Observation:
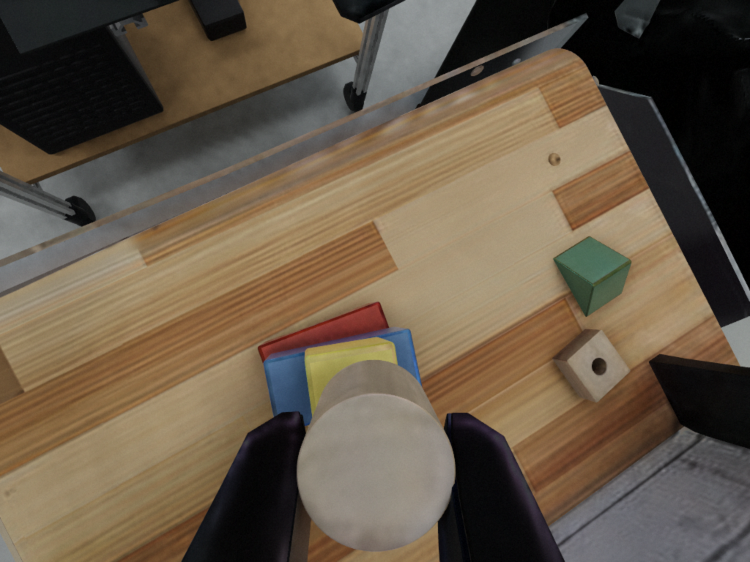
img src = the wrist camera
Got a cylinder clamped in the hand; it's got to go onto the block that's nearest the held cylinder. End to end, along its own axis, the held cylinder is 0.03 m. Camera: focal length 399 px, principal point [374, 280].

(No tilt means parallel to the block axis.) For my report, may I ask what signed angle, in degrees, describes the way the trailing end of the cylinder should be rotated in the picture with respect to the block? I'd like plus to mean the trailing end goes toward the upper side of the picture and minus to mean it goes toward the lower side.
+5°
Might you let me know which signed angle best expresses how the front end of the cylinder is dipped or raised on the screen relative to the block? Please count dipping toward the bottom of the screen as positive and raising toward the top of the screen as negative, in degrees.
-5°
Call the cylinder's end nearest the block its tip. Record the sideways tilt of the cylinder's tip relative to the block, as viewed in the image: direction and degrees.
Right, 8°
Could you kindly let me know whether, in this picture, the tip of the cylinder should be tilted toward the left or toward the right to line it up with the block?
The tip should be tilted toward the left.
